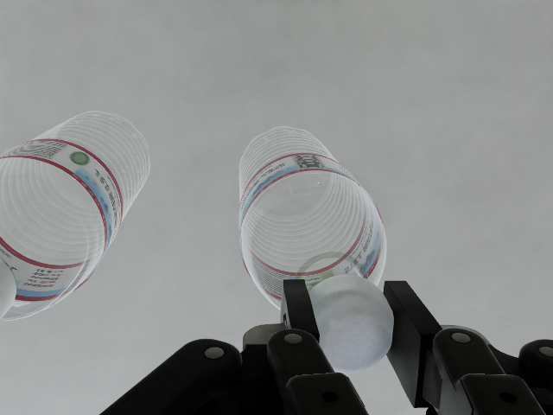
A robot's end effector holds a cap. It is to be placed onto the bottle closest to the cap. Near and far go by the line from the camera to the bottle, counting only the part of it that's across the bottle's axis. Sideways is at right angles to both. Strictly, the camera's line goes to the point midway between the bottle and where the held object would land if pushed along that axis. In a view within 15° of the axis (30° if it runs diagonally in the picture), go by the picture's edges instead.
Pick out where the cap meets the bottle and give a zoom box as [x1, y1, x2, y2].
[270, 240, 420, 390]
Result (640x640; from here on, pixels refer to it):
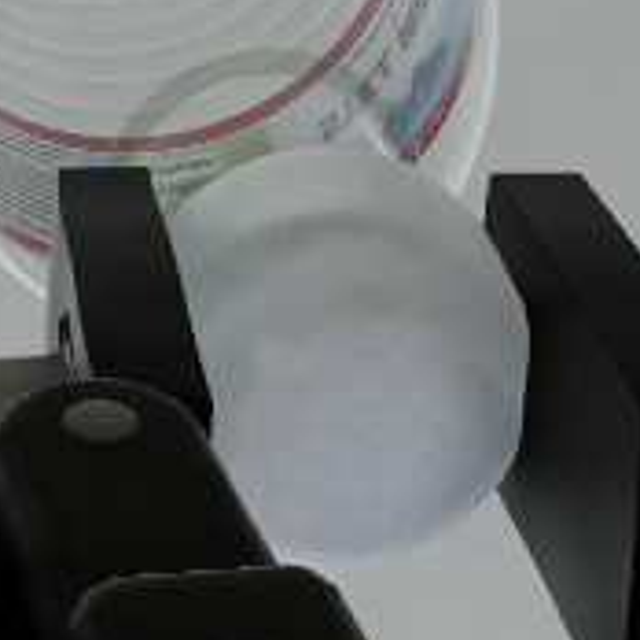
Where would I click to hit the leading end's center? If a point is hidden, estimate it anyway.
(316, 324)
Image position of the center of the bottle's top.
(284, 263)
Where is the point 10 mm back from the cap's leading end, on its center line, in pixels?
(341, 387)
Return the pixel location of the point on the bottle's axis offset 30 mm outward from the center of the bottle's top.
(371, 479)
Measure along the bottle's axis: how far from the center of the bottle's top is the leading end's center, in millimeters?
13 mm
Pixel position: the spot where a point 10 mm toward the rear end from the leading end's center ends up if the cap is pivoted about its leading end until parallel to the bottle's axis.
(345, 397)
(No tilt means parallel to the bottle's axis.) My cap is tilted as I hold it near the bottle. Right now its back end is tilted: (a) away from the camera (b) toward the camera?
b
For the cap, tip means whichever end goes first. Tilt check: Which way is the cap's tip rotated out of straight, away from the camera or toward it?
The tip is rotated 4.8° away from the camera.
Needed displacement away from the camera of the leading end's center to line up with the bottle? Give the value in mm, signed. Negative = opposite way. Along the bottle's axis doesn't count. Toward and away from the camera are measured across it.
2
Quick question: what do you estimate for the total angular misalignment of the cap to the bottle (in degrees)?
4.8°
